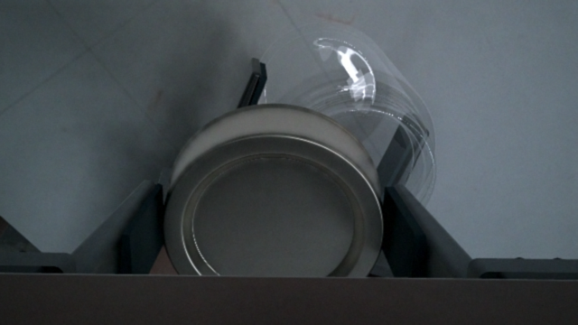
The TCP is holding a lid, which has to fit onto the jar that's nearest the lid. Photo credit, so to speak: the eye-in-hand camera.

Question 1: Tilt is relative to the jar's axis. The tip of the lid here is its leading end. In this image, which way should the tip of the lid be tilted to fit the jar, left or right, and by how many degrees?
Left, 4 degrees

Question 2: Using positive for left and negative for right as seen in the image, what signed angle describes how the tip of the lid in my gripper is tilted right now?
-4°

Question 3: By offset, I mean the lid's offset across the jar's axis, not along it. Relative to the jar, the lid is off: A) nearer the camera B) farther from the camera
A

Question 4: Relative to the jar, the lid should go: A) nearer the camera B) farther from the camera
B

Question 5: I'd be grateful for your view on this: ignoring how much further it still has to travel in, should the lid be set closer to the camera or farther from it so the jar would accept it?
farther

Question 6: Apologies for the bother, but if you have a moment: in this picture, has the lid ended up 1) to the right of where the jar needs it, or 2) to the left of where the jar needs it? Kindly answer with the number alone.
2

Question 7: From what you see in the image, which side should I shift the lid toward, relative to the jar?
The right
